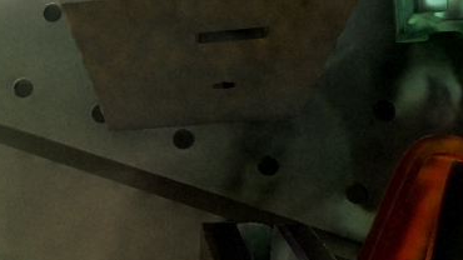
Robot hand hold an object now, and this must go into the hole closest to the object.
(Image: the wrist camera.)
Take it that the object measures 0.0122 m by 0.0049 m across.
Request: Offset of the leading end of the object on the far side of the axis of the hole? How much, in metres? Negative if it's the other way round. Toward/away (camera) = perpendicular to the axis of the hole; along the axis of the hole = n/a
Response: +0.0102
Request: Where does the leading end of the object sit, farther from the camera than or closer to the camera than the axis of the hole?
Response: farther
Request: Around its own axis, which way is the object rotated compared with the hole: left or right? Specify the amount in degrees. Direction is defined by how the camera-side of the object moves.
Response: right, 11.6°
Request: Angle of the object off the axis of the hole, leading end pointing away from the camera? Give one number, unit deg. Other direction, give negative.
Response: +3.4
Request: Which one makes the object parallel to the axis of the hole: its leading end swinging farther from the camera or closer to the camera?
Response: closer
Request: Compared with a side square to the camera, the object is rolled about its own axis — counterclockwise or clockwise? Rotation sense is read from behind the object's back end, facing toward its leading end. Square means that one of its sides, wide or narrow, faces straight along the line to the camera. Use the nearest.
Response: clockwise
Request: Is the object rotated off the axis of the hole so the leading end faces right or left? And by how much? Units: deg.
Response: right, 0.4°
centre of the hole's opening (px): (231, 35)
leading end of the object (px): (245, 224)
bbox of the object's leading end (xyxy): [218, 222, 273, 227]
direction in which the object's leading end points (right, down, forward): [-0.02, -0.97, 0.23]
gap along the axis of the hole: 0.0382 m
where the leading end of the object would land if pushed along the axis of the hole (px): (231, 51)
